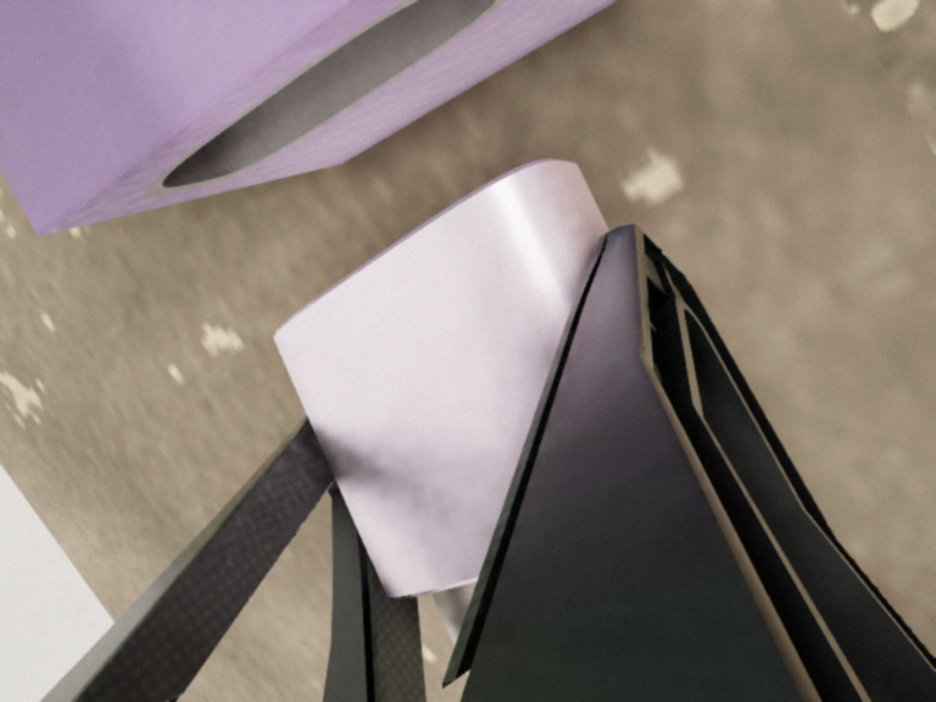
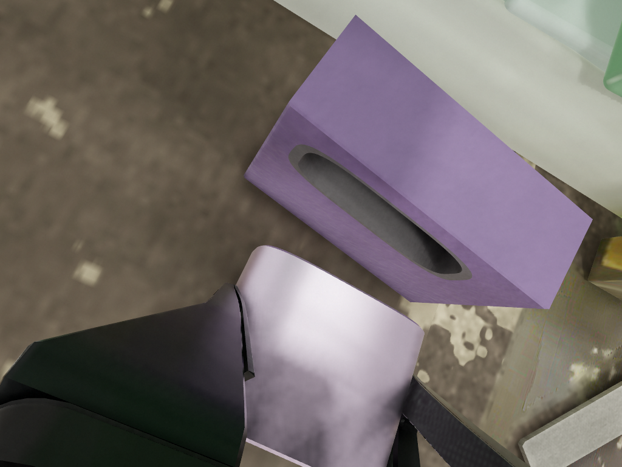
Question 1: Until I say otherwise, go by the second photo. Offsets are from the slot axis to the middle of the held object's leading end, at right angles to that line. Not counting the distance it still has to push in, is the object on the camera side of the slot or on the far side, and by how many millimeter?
On the far side, 2 mm.
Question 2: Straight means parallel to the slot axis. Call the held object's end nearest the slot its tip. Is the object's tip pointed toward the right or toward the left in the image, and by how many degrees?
Toward the left, 10°
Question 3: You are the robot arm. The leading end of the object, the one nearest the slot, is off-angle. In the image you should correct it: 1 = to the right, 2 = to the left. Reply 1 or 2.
1
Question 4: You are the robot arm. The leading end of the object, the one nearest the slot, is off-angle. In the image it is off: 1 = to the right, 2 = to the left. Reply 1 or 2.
2
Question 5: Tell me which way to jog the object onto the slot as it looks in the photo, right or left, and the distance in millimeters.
Left, 2 millimeters
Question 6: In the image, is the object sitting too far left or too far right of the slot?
Right
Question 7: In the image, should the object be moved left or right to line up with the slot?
Left
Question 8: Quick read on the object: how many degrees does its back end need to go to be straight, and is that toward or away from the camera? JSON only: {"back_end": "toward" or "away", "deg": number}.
{"back_end": "away", "deg": 9}
